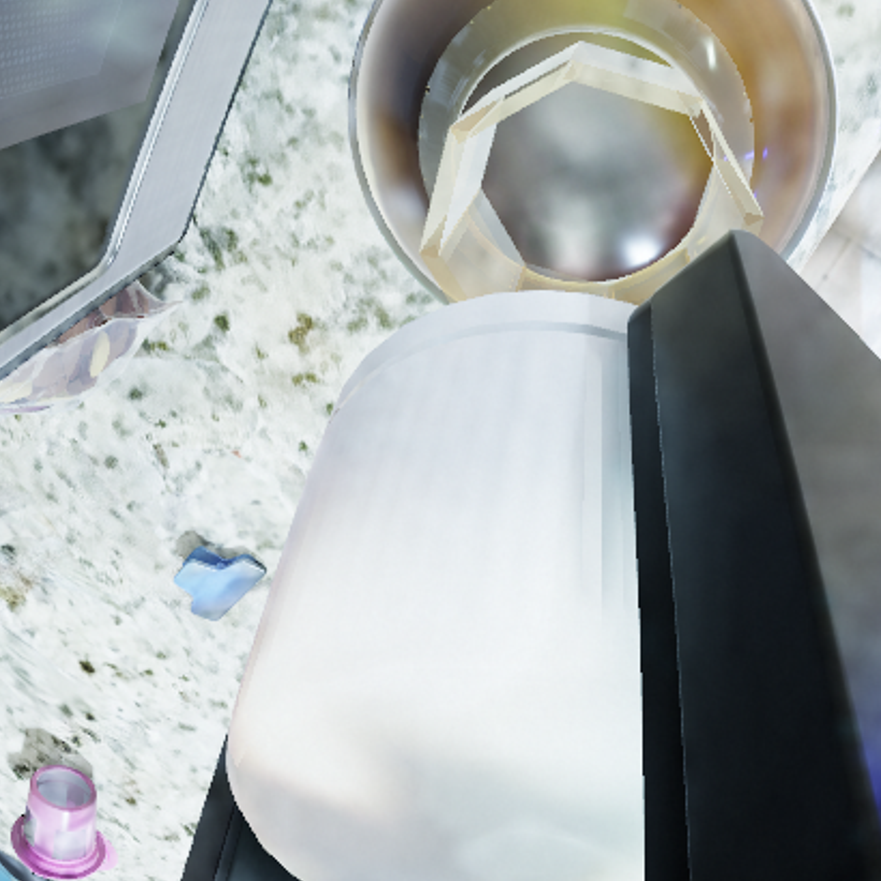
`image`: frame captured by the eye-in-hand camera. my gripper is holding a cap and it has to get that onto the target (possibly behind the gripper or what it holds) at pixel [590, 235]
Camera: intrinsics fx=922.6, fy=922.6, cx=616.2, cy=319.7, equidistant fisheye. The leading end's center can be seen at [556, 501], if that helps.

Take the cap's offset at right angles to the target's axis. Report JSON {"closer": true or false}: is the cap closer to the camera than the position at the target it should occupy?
{"closer": false}
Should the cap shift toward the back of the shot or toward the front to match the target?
Toward the front
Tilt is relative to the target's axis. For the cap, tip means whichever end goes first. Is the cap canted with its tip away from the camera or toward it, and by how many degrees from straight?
Tip toward the camera, 9°
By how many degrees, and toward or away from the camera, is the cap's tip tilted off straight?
9 degrees, toward the camera.
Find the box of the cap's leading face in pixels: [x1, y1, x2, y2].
[324, 291, 795, 652]
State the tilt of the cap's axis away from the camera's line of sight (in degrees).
41
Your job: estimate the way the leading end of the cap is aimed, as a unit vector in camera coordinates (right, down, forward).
[0.02, -0.49, 0.87]
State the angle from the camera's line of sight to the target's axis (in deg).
16
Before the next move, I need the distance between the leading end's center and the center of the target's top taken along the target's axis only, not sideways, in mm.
14.0
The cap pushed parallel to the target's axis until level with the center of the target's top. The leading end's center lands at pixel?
[566, 405]
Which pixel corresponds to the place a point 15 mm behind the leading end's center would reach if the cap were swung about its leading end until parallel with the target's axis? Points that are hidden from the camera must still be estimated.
[540, 656]
